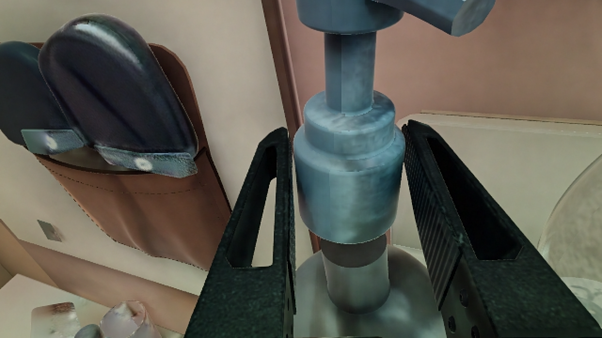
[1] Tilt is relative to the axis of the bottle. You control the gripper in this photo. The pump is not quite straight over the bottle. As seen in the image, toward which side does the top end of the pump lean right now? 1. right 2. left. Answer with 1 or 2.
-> 1
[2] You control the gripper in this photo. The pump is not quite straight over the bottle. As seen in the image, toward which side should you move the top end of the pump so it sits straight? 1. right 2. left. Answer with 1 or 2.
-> 2
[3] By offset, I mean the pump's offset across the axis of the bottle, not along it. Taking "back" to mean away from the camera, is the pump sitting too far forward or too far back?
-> too far forward
